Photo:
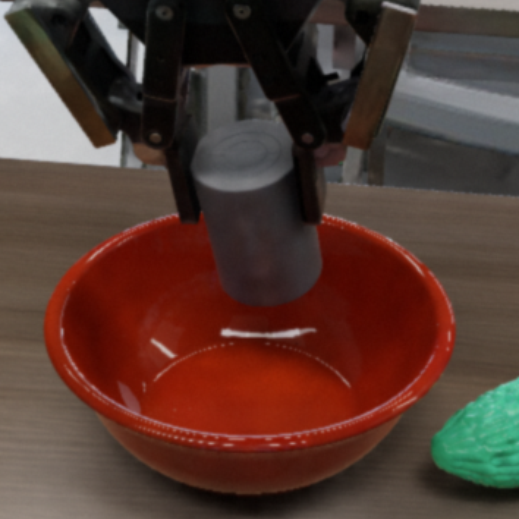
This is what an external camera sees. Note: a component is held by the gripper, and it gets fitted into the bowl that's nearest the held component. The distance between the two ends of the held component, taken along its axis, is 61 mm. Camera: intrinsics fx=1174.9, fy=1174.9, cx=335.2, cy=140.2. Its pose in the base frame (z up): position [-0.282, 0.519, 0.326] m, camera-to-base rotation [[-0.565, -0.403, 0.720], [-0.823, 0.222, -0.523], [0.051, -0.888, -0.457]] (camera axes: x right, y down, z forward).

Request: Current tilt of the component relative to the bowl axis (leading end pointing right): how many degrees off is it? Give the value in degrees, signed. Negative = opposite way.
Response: 10
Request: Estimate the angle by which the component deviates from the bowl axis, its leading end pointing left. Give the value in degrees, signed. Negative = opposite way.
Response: -10
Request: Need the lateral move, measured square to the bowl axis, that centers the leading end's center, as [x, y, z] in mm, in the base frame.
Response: [-9.4, 13.9, 0.0]
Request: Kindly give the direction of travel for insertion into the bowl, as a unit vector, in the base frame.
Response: [0.00, 0.00, -1.00]
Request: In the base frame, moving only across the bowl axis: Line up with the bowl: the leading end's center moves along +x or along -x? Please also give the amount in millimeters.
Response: -x, 9 mm
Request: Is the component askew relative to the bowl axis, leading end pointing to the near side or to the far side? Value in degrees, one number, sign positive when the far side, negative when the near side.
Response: 10
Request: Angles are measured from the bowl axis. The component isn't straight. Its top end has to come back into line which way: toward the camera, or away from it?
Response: away
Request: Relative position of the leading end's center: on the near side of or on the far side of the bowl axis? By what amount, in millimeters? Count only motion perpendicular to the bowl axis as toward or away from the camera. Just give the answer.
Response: Far side, 15 mm
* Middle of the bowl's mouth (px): (252, 306)
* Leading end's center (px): (270, 269)
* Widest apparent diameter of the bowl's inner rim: 382 px
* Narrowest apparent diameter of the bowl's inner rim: 224 px
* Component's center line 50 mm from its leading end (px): (250, 174)
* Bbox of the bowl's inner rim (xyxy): [59, 209, 441, 433]
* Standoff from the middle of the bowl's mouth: 7 mm
